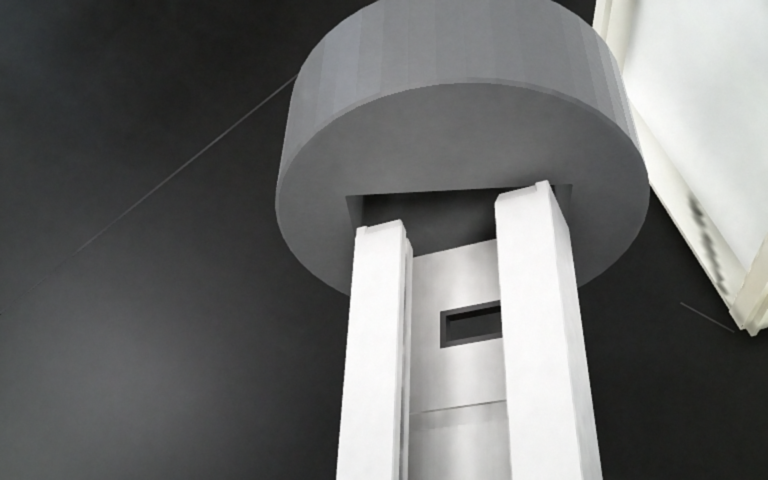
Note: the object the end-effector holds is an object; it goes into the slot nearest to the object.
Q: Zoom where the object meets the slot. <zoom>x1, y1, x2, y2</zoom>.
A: <zoom>250, 80, 650, 480</zoom>
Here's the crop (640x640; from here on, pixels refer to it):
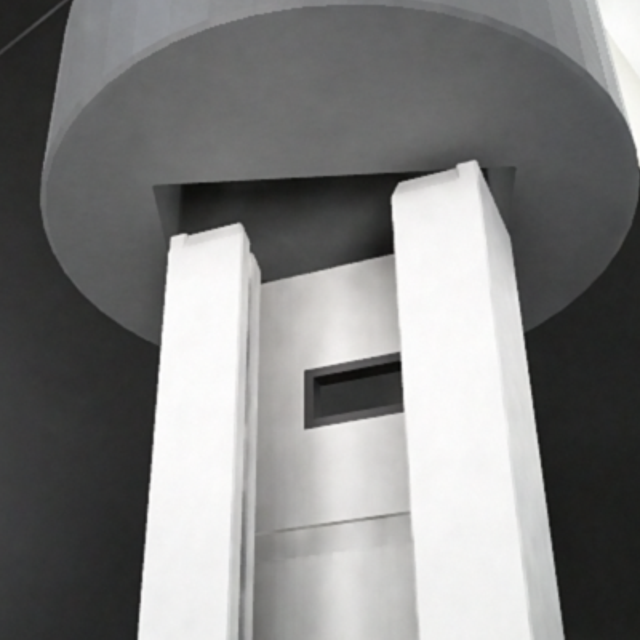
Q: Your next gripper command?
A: Twist the object 19° clockwise, as seen from its rear end. Then push it straight in.
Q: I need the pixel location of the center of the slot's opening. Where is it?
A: (333, 229)
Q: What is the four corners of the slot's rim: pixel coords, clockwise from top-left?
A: (151, 185), (516, 166), (501, 270), (175, 283)
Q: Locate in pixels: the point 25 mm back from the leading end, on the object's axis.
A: (342, 379)
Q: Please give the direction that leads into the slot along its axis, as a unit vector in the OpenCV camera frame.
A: [0.03, -0.79, 0.61]
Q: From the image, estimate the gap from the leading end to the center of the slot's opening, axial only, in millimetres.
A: 1.4
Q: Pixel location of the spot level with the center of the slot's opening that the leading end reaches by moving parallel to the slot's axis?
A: (337, 229)
